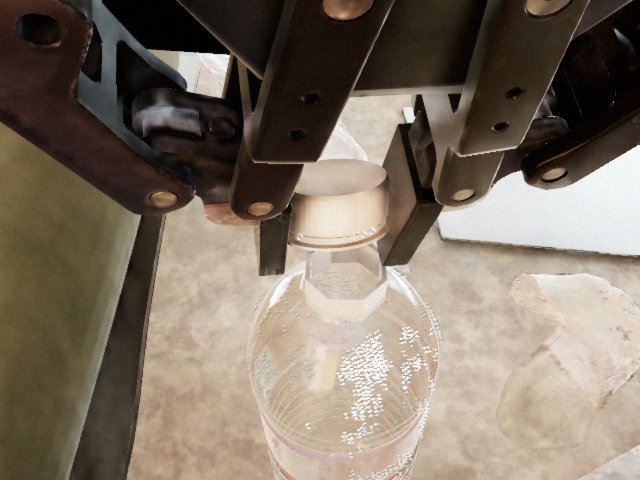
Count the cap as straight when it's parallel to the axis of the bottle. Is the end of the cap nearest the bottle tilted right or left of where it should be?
right
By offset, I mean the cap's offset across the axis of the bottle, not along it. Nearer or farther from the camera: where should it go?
farther
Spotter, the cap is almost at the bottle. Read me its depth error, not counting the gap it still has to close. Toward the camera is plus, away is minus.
+1.2 mm
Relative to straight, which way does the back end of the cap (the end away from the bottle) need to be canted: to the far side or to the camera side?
Camera side
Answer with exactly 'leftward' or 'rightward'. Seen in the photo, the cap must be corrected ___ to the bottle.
rightward
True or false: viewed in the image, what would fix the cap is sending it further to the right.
True
